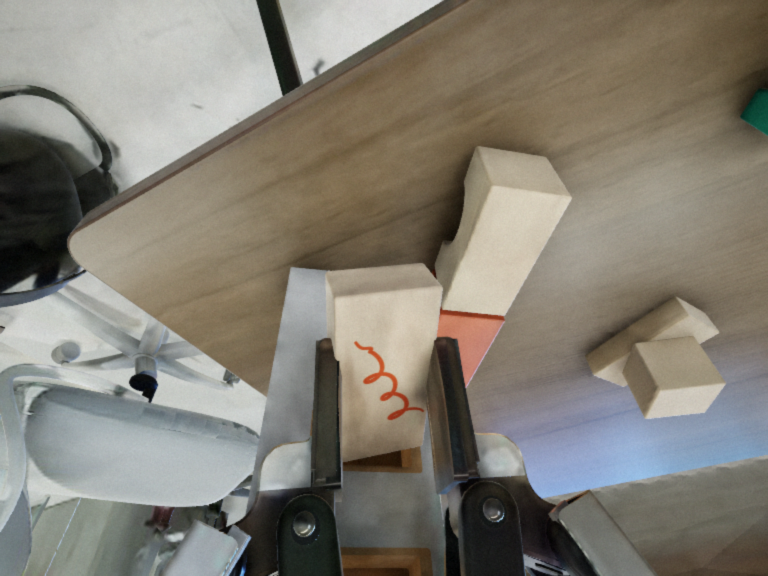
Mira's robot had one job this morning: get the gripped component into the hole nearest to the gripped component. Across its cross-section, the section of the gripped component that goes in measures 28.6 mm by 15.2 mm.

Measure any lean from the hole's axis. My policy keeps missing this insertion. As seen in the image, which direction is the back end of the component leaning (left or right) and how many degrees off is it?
Left, 11 degrees

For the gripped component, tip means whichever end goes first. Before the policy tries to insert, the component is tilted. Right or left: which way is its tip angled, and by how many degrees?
Right, 11 degrees

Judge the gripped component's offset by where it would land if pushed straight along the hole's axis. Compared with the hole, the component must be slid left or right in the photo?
Left

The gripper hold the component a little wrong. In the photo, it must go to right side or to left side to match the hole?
Left side

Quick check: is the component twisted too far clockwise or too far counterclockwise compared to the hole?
counterclockwise

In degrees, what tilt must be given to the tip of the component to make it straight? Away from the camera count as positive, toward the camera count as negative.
+13°

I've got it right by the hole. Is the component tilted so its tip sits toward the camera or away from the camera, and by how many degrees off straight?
Tip toward the camera, 13°

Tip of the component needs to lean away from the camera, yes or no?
Yes

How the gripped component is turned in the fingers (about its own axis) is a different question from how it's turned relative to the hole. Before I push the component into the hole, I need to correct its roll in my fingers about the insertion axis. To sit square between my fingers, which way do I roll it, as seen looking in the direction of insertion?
Clockwise
